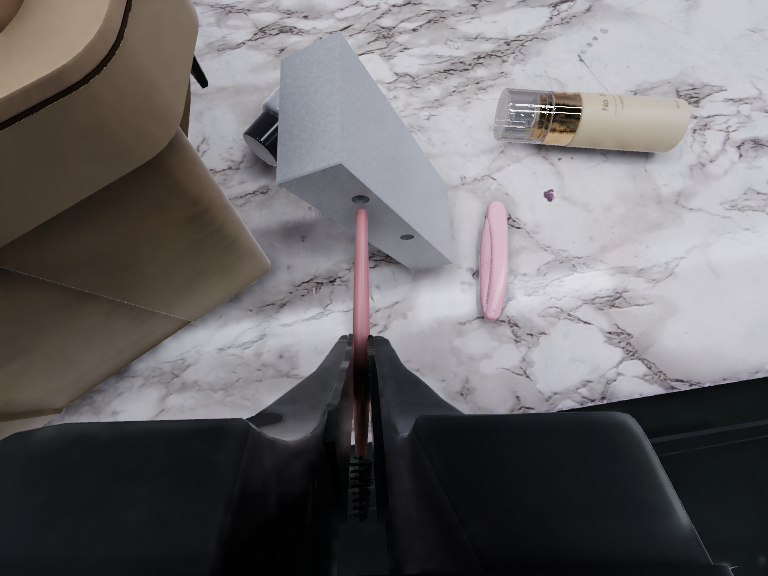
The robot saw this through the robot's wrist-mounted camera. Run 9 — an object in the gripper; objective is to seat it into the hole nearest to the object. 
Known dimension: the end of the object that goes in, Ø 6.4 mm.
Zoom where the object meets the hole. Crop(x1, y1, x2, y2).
crop(310, 190, 410, 290)
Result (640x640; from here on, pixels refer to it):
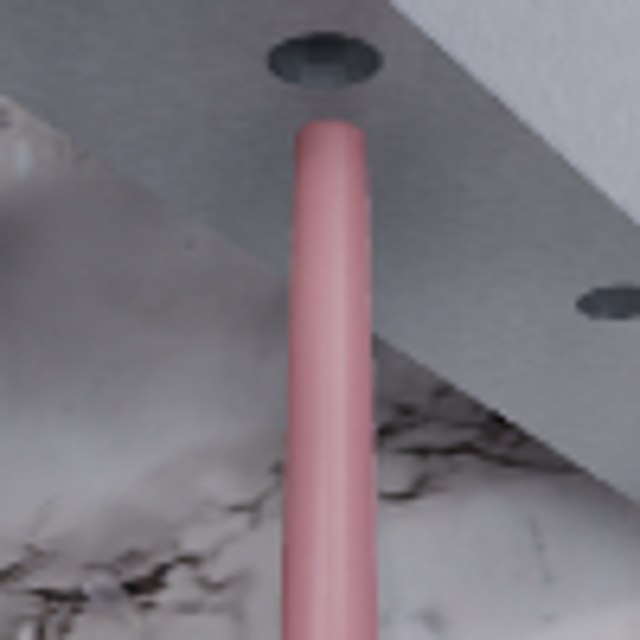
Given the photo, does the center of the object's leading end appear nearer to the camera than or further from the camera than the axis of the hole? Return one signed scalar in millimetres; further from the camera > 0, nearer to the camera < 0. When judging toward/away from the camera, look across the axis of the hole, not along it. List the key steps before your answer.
Leading end at (330, 128), hole at (324, 61)
Gap along the axis ≈ 1.5 mm
Pushed straight in, it lands at (329, 107)
Its miss has a component of 45.7 px further from the camera
Scale that way ≈ 7.25 px/mm
Offset = 45.7 / 7.25 = 6.3 mm
So: 6.3
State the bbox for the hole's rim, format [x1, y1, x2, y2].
[266, 33, 382, 88]
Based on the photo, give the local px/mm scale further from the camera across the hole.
7.5
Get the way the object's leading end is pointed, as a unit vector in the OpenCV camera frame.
[-0.01, -0.98, 0.18]
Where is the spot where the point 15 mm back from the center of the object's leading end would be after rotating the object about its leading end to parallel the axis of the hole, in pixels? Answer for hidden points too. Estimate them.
(334, 346)
